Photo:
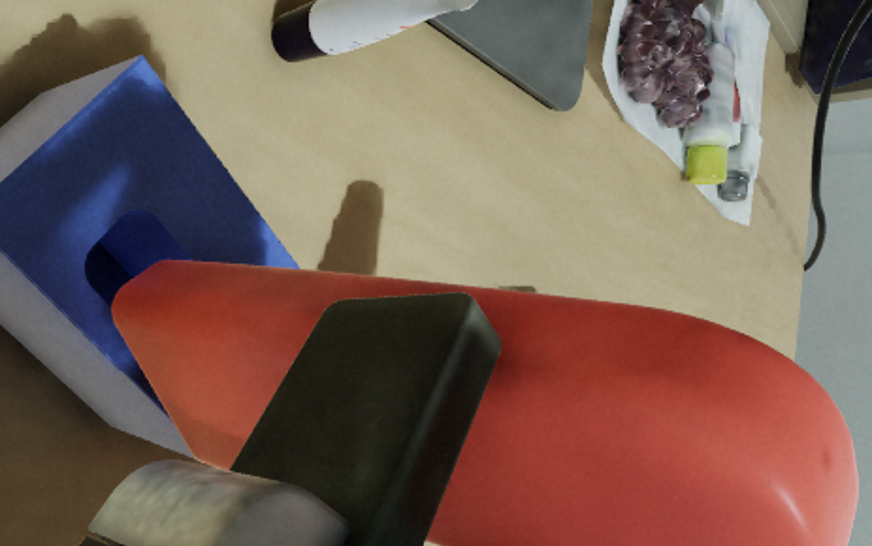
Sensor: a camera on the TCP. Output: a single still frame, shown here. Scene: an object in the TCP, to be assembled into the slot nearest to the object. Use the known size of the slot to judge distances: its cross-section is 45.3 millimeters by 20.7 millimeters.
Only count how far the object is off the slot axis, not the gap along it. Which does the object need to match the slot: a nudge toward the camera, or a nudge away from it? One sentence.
It needs a nudge away from the camera.
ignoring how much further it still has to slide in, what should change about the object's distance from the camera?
make it farther
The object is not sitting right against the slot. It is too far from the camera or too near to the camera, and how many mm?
Too near to the camera, by 1.6 mm.
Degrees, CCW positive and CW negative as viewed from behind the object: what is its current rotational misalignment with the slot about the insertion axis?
-13°
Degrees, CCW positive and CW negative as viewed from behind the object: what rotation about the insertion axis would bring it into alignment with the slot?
13°
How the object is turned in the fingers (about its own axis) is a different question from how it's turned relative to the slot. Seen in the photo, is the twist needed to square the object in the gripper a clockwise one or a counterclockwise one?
It's a counterclockwise twist.
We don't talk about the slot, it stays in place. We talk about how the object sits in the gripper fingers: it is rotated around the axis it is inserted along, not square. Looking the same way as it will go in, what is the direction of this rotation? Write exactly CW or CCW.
CW
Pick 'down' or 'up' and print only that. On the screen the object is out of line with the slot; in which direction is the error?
down
